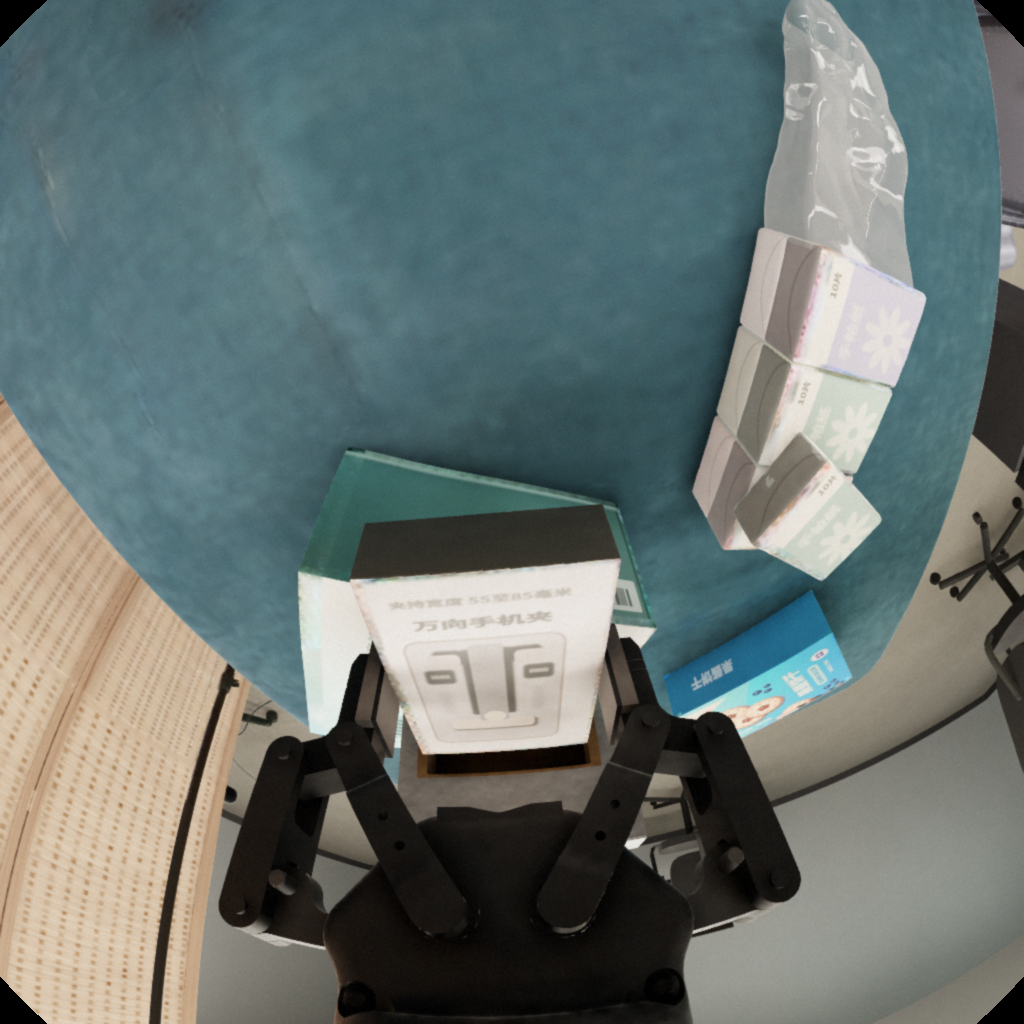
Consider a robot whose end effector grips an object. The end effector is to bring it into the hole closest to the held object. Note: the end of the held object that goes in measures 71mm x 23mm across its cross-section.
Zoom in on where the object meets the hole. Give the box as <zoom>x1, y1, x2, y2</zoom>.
<zoom>280, 410, 690, 820</zoom>
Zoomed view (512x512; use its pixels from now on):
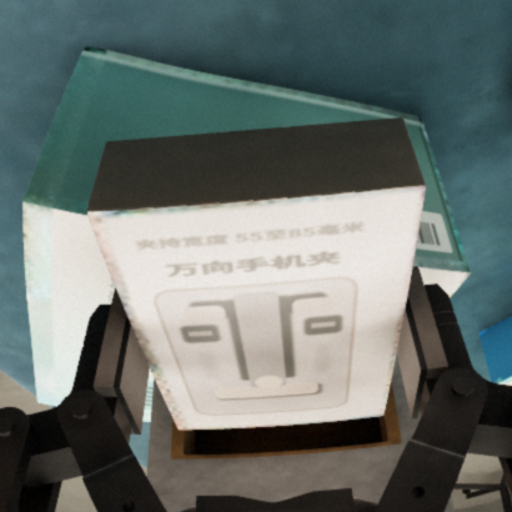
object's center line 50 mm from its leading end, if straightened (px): x=264, y=324
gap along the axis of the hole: 10.5 mm
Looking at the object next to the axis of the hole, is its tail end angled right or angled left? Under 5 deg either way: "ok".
ok
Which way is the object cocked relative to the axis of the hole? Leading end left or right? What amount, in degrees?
0 deg
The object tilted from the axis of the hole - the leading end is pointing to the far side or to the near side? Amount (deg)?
near side, 1 deg
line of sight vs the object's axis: 26 deg
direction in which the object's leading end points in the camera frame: [0.06, 0.78, 0.62]
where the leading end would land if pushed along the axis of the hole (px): x=281, y=408
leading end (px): x=278, y=397
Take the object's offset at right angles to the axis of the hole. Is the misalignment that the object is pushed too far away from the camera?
Yes
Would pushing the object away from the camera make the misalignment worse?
Yes
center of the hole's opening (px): x=283, y=420
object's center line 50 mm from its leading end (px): x=265, y=321
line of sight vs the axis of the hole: 23 deg
